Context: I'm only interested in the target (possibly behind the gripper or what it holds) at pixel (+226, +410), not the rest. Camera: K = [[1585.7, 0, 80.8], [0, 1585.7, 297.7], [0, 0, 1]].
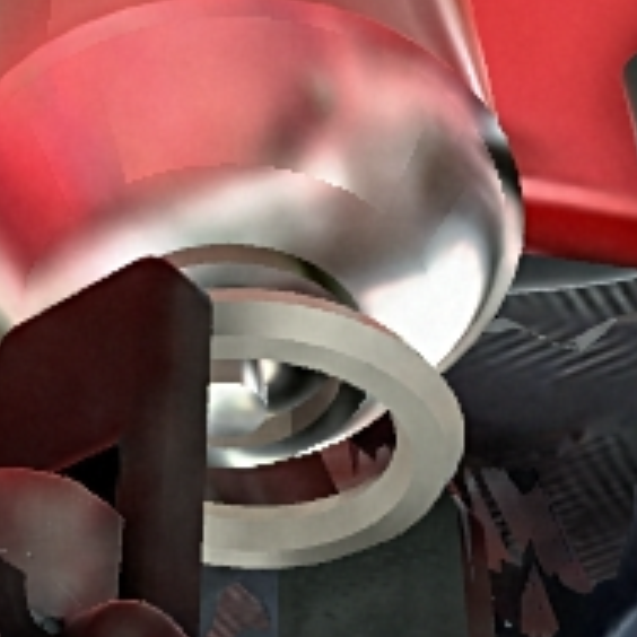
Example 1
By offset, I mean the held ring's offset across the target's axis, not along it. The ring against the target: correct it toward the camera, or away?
away

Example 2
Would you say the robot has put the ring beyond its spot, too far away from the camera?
No

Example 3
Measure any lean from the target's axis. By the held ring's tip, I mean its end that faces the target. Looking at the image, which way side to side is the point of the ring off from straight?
Right

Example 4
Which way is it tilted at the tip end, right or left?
right

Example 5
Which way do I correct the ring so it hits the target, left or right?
left

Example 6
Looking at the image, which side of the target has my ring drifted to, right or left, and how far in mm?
Right, 2.2 mm

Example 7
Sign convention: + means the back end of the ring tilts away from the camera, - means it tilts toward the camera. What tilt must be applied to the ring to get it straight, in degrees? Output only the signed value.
-6

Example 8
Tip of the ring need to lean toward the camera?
No
